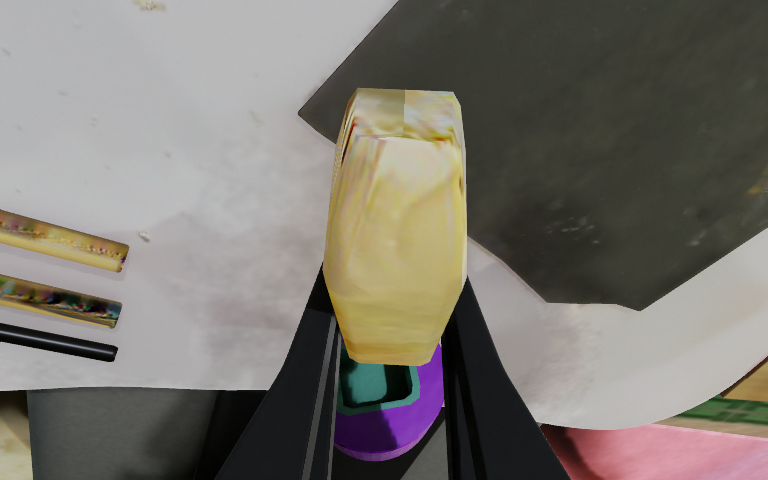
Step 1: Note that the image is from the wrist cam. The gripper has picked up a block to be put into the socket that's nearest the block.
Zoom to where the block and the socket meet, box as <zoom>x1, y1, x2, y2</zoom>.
<zoom>250, 150, 570, 470</zoom>
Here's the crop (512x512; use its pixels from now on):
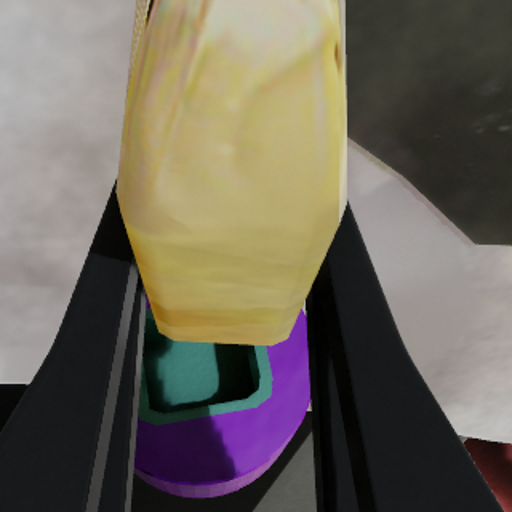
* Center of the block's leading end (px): [225, 288]
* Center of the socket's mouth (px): [197, 357]
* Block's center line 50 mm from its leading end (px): [230, 205]
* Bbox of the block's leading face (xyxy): [153, 232, 293, 347]
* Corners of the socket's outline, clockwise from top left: [133, 320], [245, 301], [264, 395], [146, 416]
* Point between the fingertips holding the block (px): [227, 181]
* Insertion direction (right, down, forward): [-0.01, 0.45, 0.90]
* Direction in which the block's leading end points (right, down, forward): [0.00, 0.40, 0.92]
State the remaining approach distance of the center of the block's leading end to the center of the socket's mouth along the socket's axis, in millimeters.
Can't tell exactly from nearly end-on: about 34 to 55 mm. A side view would help.
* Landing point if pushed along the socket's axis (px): [222, 335]
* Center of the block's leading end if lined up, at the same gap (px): [195, 314]
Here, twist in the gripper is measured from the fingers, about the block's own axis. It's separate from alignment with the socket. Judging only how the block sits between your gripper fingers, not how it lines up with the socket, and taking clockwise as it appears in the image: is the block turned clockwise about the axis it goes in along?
Yes
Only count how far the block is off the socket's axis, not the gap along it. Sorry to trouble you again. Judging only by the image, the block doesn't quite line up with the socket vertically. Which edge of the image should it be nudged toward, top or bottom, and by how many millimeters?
Bottom, 5.2 mm
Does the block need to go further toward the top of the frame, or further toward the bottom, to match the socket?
Further toward the bottom
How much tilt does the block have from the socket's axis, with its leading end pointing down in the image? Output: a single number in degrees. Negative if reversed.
-3
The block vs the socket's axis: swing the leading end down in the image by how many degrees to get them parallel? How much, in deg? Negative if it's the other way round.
+3
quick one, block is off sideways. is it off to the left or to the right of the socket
to the right
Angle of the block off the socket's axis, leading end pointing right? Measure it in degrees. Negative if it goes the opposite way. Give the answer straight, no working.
0
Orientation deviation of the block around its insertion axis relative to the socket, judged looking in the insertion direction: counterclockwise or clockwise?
clockwise
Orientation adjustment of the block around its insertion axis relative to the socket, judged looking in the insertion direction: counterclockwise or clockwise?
counterclockwise
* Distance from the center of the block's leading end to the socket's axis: 7.9 mm
